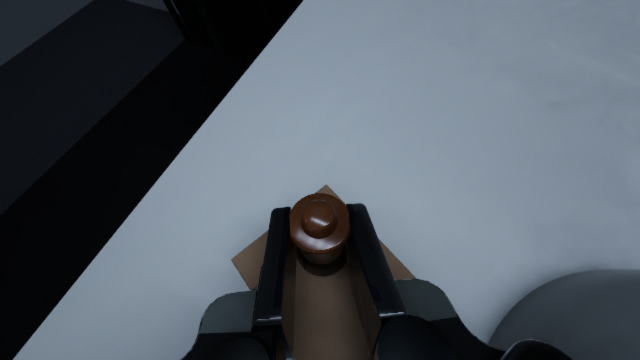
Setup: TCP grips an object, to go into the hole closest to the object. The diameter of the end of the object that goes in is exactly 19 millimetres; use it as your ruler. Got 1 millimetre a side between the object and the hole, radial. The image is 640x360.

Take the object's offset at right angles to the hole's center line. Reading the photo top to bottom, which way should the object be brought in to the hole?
Toward the bottom
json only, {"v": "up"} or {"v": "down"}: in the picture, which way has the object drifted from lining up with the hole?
{"v": "up"}
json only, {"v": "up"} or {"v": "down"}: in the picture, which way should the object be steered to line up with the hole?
{"v": "down"}
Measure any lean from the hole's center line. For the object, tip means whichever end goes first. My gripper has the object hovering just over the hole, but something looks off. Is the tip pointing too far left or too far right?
Too far left.
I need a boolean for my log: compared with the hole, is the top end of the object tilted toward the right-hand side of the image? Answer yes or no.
yes
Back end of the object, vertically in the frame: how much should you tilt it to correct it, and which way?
3.0°, down
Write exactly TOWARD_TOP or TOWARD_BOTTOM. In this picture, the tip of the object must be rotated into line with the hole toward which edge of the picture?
TOWARD_TOP
